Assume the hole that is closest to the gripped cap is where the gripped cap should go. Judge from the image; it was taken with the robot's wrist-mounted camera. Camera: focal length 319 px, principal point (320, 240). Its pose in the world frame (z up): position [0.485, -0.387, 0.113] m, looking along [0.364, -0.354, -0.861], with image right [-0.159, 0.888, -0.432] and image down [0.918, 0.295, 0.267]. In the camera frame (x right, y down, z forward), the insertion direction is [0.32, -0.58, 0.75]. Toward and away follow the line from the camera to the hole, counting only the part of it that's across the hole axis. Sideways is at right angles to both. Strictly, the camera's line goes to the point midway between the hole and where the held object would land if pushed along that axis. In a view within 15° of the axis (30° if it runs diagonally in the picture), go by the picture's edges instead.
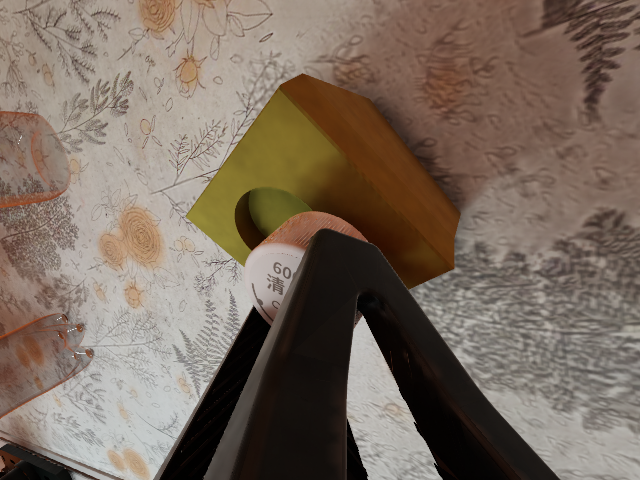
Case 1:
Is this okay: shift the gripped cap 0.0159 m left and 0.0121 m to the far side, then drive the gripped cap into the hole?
Not yet. Swing the gripped cap's rear end 11° right, pivoting on its leading end. Then make that move, and slide it straight in.
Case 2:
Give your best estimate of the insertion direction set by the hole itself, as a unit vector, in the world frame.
[-0.31, -0.16, -0.94]
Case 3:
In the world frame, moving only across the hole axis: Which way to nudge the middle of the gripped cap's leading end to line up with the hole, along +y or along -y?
-y
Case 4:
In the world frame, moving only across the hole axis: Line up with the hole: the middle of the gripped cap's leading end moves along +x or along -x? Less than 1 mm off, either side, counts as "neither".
+x
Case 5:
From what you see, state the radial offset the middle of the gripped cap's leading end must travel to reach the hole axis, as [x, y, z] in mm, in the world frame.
[4.9, -19.3, 1.6]
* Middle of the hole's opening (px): (278, 231)
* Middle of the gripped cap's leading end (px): (325, 264)
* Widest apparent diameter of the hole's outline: 98 px
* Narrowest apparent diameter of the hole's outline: 70 px
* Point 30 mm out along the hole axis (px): (225, 301)
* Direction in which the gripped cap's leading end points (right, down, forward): [0.47, -0.46, 0.75]
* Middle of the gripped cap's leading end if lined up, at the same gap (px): (257, 259)
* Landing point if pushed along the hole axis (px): (340, 233)
